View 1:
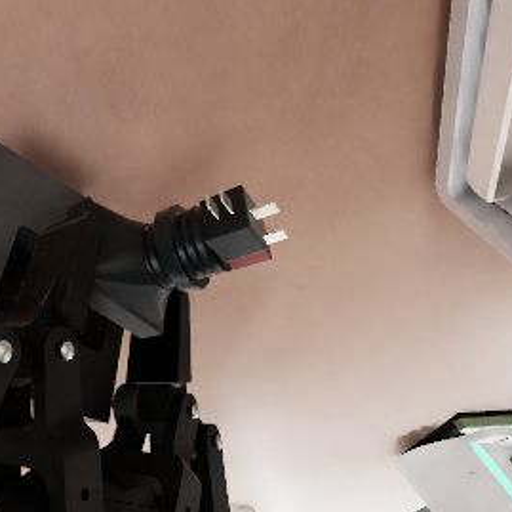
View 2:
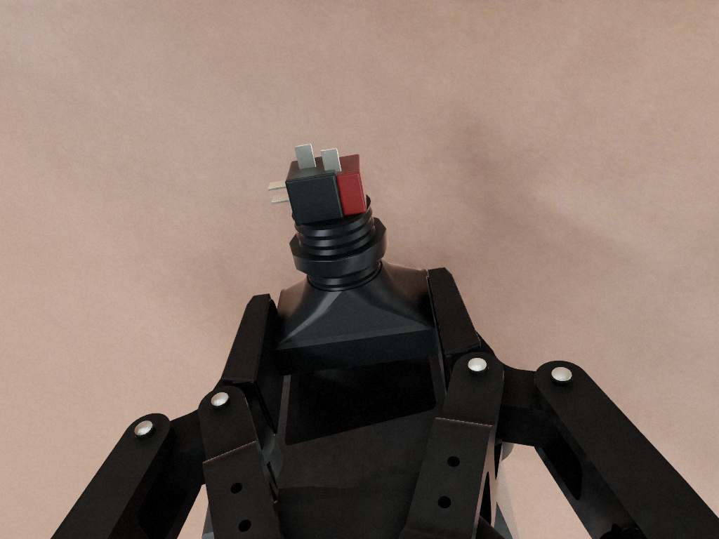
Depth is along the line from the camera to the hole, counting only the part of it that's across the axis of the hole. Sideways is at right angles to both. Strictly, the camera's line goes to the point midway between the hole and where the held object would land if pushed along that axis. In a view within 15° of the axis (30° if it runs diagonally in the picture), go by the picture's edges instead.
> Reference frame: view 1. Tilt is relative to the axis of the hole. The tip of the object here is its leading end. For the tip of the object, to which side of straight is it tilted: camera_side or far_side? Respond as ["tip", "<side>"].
["tip", "camera_side"]
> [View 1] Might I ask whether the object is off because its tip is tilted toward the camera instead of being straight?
Yes
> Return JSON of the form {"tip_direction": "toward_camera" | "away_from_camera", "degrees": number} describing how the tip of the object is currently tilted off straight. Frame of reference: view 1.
{"tip_direction": "toward_camera", "degrees": 14}
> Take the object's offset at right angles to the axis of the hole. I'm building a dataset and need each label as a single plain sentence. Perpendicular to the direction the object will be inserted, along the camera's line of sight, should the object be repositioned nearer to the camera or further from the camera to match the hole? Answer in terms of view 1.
It should be repositioned nearer to the camera.
